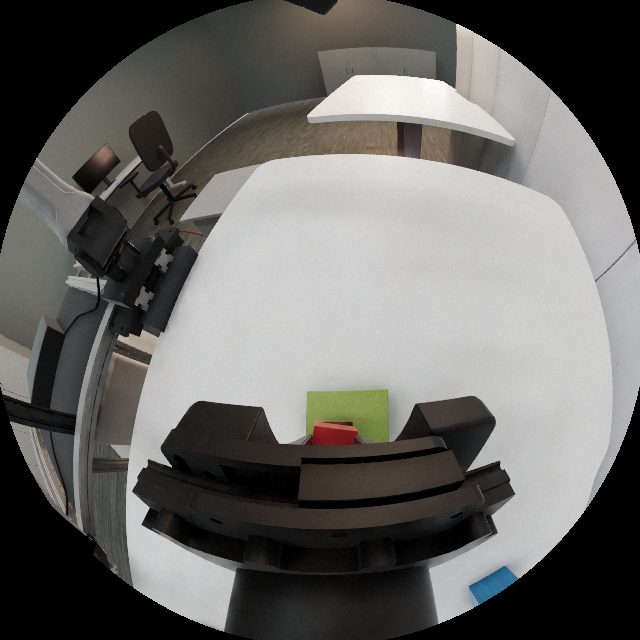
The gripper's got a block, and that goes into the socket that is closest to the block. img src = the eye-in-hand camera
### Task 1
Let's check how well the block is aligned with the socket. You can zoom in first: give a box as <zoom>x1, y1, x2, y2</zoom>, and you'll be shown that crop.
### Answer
<zoom>280, 390, 380, 490</zoom>
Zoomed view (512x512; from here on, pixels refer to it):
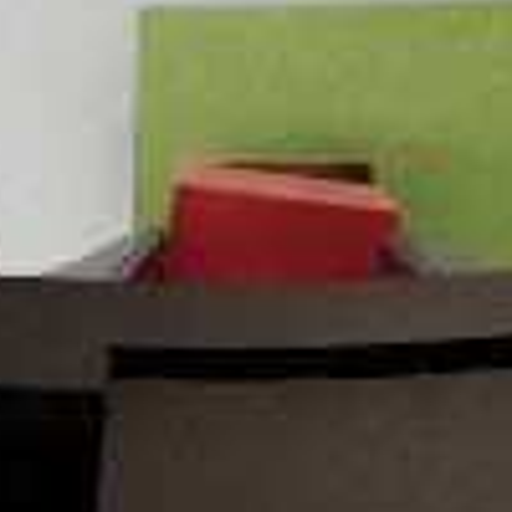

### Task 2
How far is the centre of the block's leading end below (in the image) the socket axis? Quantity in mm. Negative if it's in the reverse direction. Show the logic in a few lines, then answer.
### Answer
Leading end at [267, 269], socket at [276, 258]
Gap along the axis ≈ 11.1 mm
Pushed straight in, it lands at [277, 259]
Its miss has a component of 1.6 px down in the image
Scale that way ≈ 6.07 px/mm
Offset = 1.6 / 6.07 = 0.3 mm
=> +0.3

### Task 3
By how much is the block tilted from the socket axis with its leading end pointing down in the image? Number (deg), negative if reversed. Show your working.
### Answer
Leading end at [267, 269]
10 mm back along its center line: [268, 282]
If it were straight, that would be at [257, 278]
The difference has a component of 3.9 px down in the image
At about 6.8 px/mm, that's 3.9 / 6.8 = 0.6 mm
Its rear end leans asin(0.6 / 10) = 3° that way, so its leading end points up in the image
=> -3

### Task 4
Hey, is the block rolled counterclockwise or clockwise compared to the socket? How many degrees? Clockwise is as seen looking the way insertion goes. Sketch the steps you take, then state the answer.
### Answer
Across its leading end, its midline runs from [171, 255] to [363, 280]
Matched to the socket, that would run from [170, 268] to [364, 267]
So it's rolled about 8° clockwise
=> Clockwise, 8°

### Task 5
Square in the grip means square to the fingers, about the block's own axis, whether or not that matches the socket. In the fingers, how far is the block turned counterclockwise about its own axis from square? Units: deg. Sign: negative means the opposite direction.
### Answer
-8
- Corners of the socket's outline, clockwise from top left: [184, 161], [372, 162], [371, 351], [181, 346]
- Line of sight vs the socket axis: 10°
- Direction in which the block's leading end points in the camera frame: [0.05, 0.34, 0.94]
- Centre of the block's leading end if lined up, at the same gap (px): [266, 267]
